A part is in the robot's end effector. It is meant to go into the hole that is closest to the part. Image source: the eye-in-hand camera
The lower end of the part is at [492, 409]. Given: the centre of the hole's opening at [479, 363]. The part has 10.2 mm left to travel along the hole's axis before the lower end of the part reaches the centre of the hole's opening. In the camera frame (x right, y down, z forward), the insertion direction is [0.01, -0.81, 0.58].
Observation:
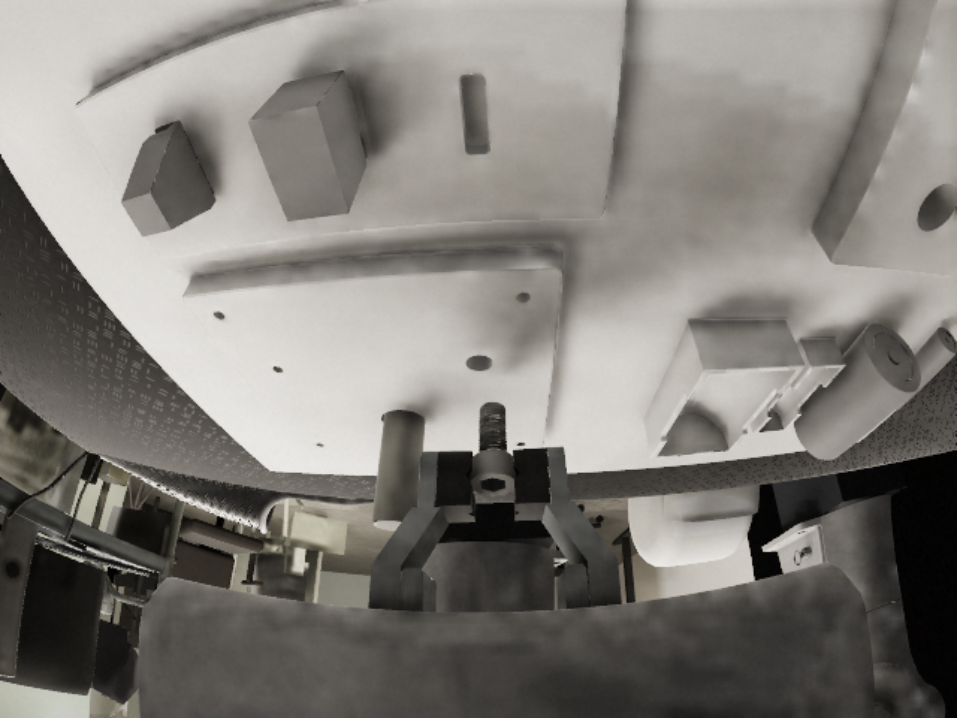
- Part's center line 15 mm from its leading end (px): [492, 447]
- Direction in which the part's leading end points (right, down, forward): [0.01, -0.67, 0.74]
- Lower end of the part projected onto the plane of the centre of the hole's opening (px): [492, 382]
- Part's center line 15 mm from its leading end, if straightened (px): [492, 452]
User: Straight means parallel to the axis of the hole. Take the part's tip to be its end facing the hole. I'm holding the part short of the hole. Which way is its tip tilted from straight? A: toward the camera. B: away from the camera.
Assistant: B
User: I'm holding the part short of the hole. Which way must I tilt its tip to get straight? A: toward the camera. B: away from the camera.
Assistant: A
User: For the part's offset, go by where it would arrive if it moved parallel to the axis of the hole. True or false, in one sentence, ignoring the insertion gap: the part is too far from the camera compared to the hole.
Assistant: True, it is too far from the camera.
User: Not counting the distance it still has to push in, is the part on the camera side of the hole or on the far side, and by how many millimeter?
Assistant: On the far side, 10.8 mm.
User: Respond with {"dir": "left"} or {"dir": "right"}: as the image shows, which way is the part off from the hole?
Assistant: {"dir": "right"}
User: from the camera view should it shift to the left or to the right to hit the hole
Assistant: to the left
